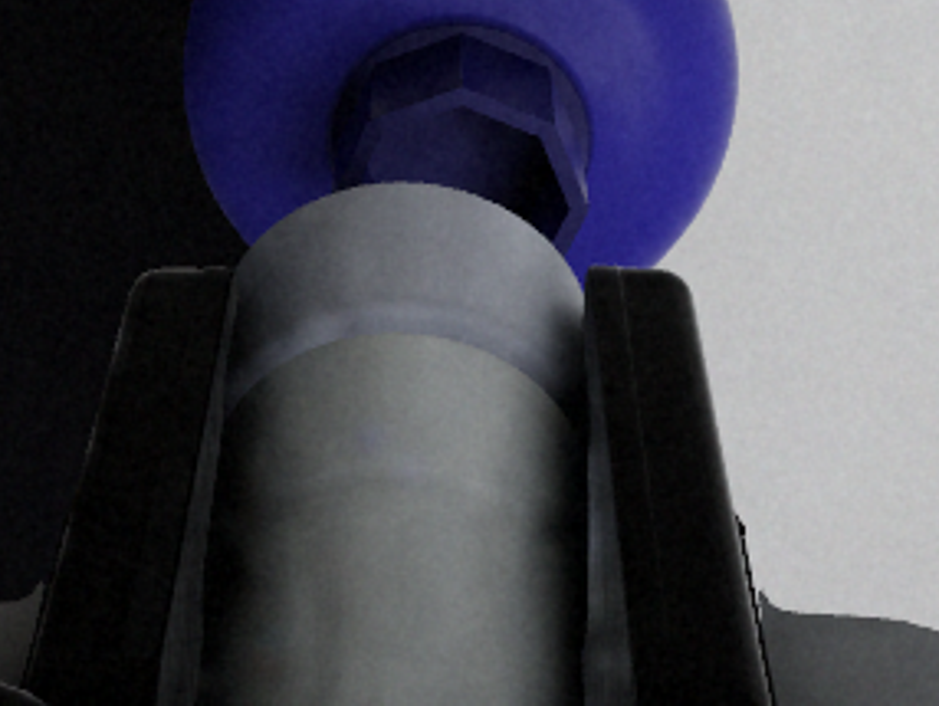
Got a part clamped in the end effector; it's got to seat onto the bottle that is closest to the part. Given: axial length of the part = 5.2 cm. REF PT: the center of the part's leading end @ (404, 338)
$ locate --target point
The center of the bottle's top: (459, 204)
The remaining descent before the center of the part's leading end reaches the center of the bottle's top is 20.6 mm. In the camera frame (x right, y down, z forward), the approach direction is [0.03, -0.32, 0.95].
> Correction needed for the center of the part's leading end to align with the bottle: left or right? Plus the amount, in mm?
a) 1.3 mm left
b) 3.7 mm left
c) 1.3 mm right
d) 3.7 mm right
d
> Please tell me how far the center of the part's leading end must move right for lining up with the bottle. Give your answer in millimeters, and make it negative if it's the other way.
+3.7
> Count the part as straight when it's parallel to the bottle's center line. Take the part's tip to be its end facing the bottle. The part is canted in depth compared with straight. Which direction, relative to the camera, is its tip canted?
Toward the camera
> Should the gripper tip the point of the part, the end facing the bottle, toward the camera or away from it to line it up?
Away from it
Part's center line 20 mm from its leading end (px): (396, 545)
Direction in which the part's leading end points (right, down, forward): [0.03, -0.40, 0.92]
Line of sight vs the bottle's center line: 27°
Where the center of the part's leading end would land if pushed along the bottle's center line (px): (411, 197)
